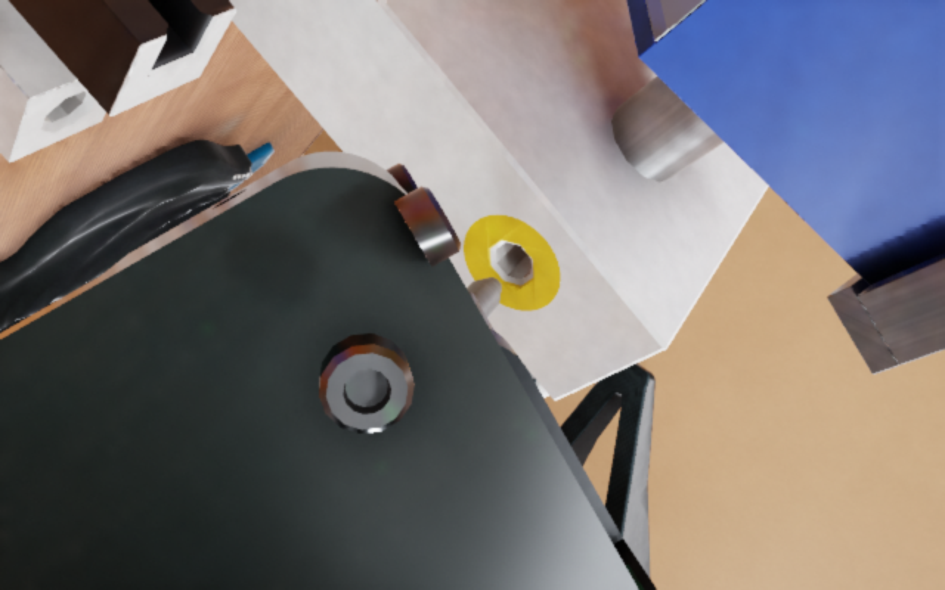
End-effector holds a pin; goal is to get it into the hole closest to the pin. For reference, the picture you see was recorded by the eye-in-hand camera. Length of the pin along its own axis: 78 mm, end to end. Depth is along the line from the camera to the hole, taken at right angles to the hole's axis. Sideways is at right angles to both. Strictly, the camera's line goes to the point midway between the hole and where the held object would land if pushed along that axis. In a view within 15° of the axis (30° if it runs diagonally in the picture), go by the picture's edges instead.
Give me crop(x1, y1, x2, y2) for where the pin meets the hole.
crop(430, 160, 580, 310)
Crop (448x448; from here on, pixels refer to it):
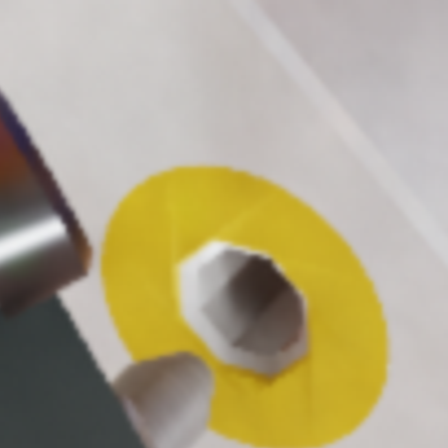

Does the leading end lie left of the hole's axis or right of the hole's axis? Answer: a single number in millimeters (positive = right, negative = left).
0.5

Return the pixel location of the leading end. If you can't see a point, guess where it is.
[192, 372]

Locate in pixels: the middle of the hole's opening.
[242, 311]

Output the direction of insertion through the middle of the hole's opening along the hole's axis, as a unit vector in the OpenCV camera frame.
[0.52, -0.52, 0.68]

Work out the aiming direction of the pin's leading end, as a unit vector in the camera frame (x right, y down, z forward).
[0.49, -0.52, 0.70]

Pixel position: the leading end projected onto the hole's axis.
[186, 368]

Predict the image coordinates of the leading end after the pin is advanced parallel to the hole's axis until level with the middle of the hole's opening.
[247, 316]
